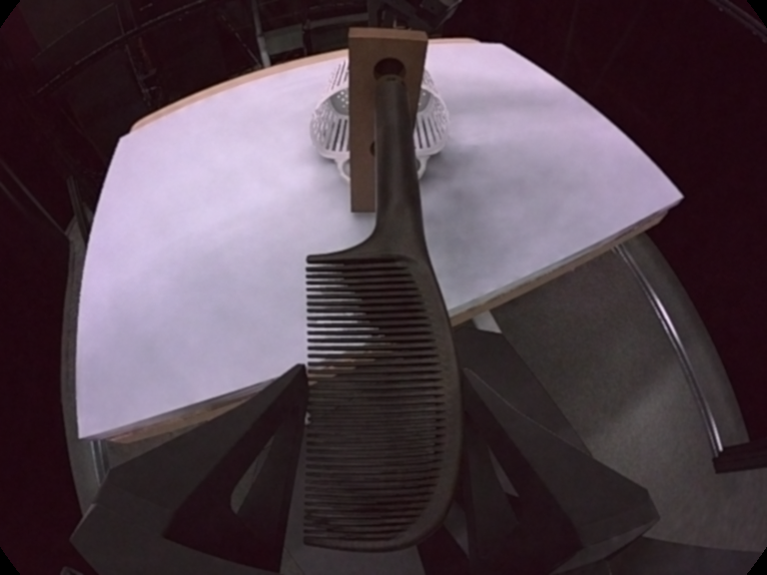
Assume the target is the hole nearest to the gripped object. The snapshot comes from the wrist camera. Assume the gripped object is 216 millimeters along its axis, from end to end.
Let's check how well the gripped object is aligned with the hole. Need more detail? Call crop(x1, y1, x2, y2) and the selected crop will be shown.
crop(300, 10, 460, 170)
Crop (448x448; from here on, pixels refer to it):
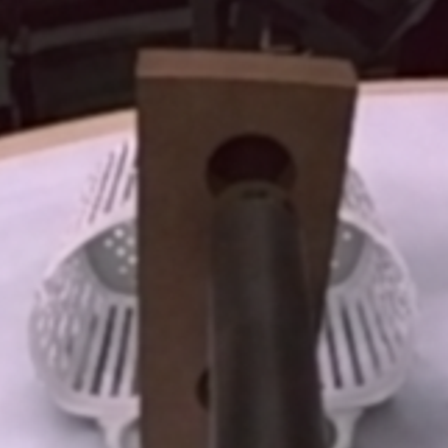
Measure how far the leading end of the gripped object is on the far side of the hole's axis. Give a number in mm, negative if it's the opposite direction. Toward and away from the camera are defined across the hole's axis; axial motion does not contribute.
+2.2
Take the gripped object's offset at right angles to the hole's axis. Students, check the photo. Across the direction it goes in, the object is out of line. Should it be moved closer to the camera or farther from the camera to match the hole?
Closer
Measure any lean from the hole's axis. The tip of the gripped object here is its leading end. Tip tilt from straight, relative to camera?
4.3° toward the camera.
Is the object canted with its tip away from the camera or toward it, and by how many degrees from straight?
Tip toward the camera, 4.3°
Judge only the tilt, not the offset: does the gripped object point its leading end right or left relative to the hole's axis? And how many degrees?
right, 0.7°
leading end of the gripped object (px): (253, 215)
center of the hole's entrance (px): (250, 173)
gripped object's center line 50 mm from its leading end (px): (265, 366)
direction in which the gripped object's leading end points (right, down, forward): [-0.03, -0.92, 0.39]
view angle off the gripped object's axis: 31.2°
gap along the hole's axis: 17.3 mm
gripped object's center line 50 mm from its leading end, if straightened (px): (267, 348)
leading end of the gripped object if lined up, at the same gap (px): (254, 206)
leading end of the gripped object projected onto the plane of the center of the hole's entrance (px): (249, 182)
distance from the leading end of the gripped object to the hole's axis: 2.3 mm
